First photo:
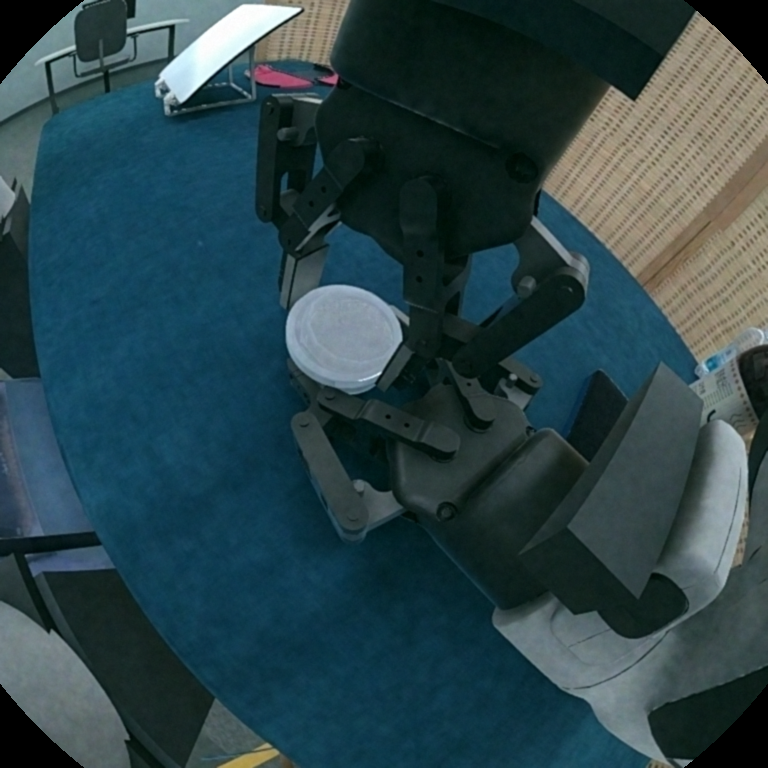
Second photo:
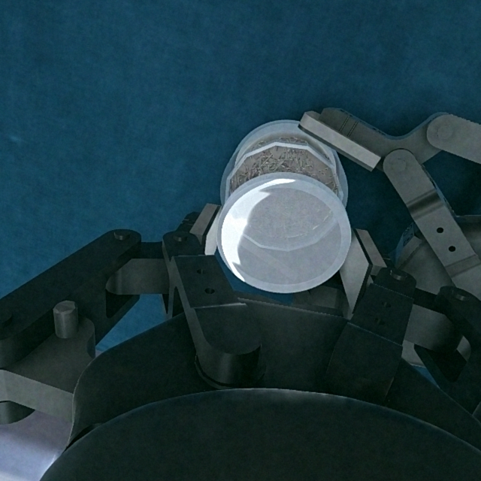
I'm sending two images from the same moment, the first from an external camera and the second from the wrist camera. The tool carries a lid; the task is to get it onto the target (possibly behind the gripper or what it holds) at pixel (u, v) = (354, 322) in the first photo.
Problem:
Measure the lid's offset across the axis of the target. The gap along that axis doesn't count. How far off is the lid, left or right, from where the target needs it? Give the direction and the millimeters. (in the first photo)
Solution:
3.6 mm left
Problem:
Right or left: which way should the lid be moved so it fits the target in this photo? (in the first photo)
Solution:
right
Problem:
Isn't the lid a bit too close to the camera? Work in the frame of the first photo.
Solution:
Yes
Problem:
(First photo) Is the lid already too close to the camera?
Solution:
Yes
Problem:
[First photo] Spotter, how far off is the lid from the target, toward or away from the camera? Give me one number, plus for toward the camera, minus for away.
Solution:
+14.1 mm
